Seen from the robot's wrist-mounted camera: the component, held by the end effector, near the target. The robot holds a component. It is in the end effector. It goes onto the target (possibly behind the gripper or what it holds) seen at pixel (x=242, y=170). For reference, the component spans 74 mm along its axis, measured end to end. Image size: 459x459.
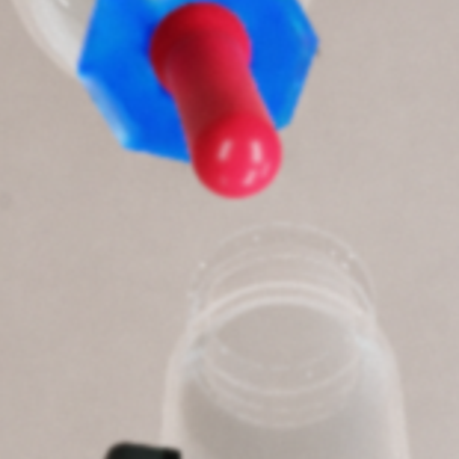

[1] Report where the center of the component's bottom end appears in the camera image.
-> (280, 302)

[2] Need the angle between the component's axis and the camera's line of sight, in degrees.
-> 31°

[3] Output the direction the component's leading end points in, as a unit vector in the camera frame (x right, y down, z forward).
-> [0.02, -0.54, 0.84]

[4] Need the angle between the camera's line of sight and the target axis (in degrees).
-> 28°

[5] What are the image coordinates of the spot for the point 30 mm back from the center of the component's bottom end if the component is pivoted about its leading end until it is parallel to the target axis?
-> (328, 441)

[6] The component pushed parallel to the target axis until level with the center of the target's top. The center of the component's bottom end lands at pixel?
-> (245, 201)

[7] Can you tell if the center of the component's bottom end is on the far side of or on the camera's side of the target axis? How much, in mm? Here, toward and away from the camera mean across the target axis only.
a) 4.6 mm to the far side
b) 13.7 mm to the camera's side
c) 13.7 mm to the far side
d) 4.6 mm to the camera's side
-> a

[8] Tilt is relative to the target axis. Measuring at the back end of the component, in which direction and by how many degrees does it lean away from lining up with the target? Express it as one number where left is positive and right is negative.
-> +9°
